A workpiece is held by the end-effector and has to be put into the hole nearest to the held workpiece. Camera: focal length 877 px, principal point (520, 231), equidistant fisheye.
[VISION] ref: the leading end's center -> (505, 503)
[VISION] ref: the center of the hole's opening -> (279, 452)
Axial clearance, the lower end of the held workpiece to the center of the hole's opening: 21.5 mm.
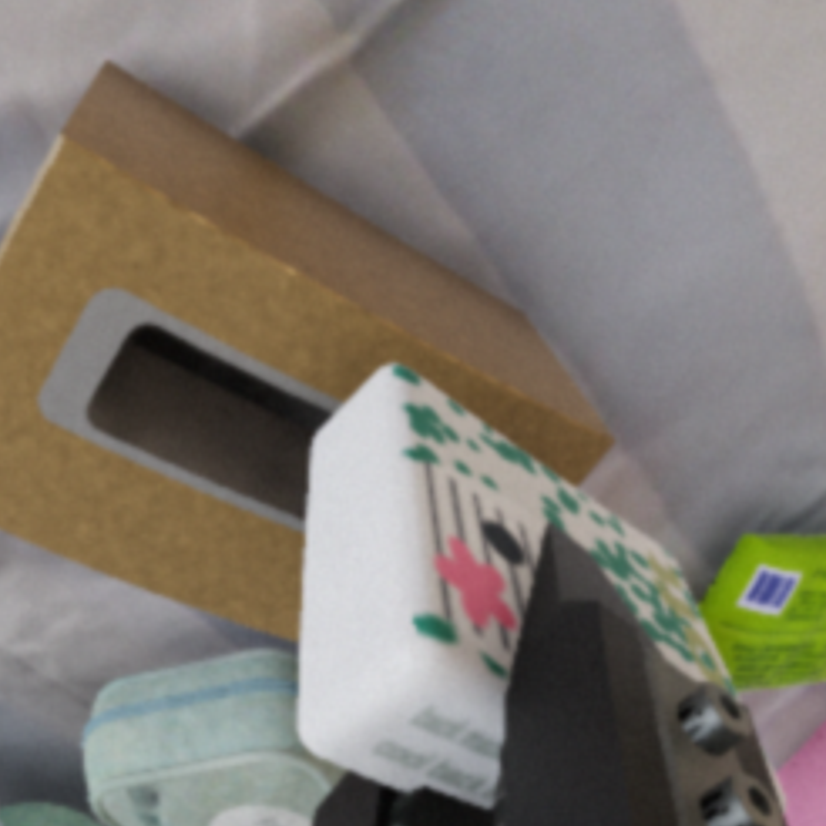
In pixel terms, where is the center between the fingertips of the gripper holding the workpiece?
(518, 570)
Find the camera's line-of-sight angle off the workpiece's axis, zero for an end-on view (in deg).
39.1
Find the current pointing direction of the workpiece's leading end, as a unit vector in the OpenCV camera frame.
[-0.16, -0.35, 0.92]
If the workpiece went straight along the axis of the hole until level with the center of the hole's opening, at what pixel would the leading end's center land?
(464, 419)
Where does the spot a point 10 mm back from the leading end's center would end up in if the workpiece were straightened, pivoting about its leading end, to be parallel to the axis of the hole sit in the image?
(528, 549)
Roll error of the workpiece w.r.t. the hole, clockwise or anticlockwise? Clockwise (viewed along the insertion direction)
Clockwise
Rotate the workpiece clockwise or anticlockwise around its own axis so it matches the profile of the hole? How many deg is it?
6.1° anticlockwise
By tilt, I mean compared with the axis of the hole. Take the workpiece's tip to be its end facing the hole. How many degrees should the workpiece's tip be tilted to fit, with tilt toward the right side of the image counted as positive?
-8.7°
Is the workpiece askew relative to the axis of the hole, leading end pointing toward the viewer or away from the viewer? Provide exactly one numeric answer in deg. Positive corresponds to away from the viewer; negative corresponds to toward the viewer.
+4.1
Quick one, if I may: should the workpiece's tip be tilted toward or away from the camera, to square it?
Toward
